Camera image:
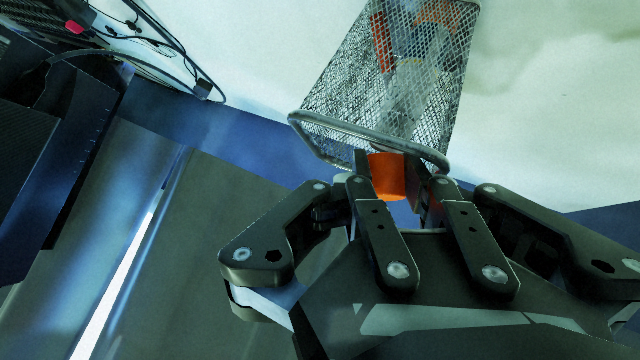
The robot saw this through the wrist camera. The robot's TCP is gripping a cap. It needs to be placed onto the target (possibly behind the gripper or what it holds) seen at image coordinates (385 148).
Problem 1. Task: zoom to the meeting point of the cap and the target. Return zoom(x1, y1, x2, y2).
zoom(350, 100, 450, 200)
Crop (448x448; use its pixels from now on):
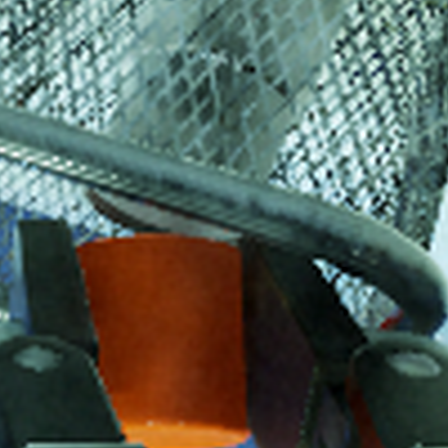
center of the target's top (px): (160, 219)
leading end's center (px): (143, 263)
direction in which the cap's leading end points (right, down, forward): [0.02, -0.98, 0.21]
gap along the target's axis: 6.2 mm
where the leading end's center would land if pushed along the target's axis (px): (159, 223)

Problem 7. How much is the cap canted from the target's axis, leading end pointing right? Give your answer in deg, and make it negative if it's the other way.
-22.0

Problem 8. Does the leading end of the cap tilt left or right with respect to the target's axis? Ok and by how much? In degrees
left, 22.0°

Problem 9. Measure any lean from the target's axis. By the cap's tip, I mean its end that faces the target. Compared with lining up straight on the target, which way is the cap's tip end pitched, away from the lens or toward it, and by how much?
Away from the lens, 2.4°

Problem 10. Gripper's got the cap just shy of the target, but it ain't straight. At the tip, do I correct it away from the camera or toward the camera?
Toward
